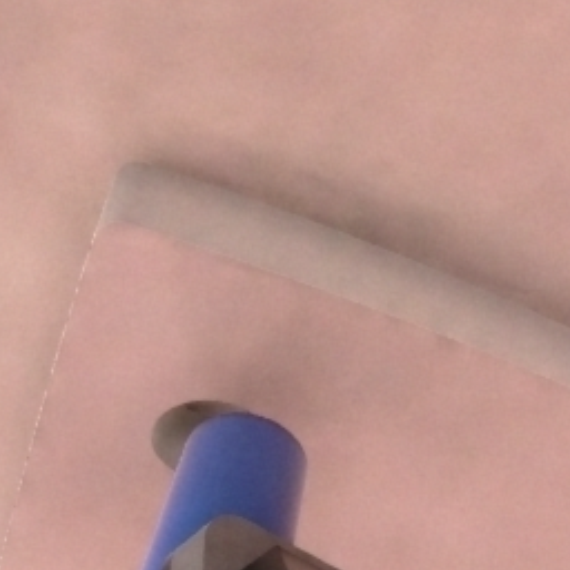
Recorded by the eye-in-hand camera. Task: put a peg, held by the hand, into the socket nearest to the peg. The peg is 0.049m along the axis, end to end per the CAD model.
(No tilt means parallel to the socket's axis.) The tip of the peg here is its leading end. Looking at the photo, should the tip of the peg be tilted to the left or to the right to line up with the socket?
To the left.
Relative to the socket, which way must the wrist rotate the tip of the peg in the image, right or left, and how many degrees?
Left, 6 degrees
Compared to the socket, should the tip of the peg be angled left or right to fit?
Left.
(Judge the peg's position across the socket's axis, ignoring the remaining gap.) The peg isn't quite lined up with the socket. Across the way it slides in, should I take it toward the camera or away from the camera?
away
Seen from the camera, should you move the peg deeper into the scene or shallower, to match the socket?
Deeper
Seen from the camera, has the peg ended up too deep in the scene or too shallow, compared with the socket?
Too shallow
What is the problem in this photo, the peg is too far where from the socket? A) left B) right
B
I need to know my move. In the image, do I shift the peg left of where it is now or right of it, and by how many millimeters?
Left of it, 5 mm
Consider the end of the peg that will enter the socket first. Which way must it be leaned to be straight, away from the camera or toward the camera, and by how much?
Toward the camera, 10°
